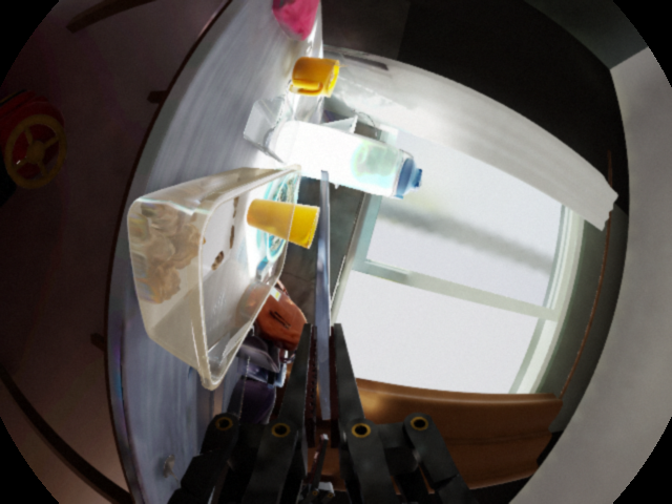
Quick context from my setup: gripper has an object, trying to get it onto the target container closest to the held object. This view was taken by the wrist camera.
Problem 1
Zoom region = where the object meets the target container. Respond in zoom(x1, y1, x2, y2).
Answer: zoom(90, 94, 500, 504)
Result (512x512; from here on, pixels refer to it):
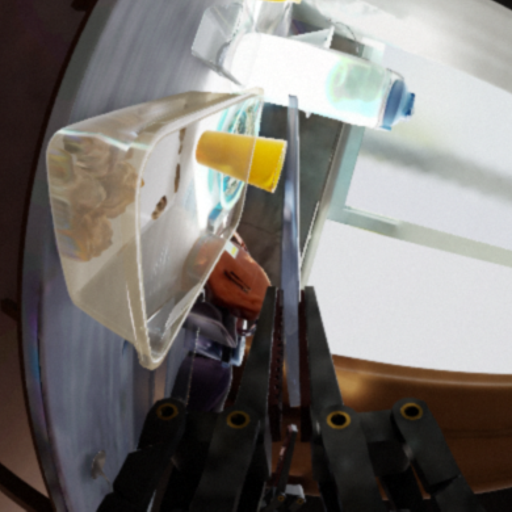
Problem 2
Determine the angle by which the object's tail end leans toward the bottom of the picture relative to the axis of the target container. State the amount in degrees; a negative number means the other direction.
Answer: -16
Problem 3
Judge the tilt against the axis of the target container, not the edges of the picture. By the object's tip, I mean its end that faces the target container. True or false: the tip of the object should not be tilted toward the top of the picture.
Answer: False
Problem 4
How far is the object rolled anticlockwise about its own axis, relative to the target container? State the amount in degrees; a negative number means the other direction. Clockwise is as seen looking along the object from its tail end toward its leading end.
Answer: +14
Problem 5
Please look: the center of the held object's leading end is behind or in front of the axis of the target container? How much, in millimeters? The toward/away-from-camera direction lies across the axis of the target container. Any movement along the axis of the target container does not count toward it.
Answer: Can't tell exactly from this view: probably between 3.0 mm in front and 16.0 mm behind. I'd look again from closer, or from another side.
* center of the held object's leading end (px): (287, 238)
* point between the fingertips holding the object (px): (291, 310)
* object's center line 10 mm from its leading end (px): (298, 238)
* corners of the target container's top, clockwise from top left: (133, 136), (267, 85), (240, 222), (151, 384)
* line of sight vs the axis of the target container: 75 degrees
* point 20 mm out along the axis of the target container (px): (236, 208)
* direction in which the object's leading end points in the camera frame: [-1.00, 0.01, -0.04]
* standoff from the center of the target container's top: 68.3 mm
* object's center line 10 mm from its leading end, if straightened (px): (298, 241)
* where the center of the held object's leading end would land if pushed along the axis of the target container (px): (211, 217)
